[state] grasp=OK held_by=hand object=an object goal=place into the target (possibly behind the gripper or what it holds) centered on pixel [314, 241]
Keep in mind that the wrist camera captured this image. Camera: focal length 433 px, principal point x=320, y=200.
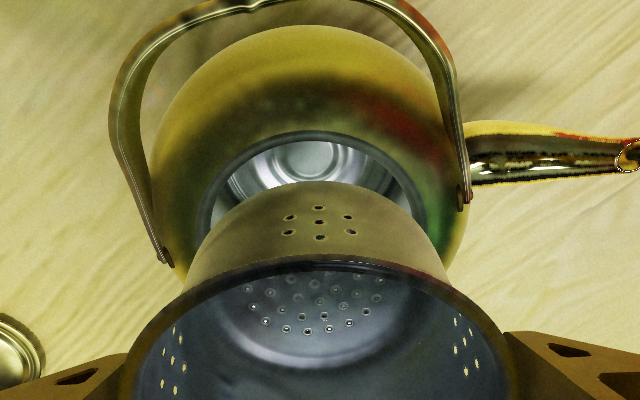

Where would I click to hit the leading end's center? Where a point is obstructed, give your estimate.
x=316, y=282
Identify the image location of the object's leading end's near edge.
x=311, y=181
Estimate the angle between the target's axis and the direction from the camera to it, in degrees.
32°
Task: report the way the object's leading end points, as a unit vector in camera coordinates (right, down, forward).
[-0.04, -0.44, 0.90]
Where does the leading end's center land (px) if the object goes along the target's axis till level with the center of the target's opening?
x=313, y=226
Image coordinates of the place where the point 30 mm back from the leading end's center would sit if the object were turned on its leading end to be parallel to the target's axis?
x=320, y=369
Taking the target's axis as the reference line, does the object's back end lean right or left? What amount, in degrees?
0°
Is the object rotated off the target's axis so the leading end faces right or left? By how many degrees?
0°
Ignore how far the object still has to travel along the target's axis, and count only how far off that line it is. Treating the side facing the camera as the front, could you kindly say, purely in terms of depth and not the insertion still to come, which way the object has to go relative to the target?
Toward the back
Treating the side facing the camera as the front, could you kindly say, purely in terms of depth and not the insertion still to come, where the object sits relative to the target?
In front of it
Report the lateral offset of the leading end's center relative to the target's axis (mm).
6.1 mm
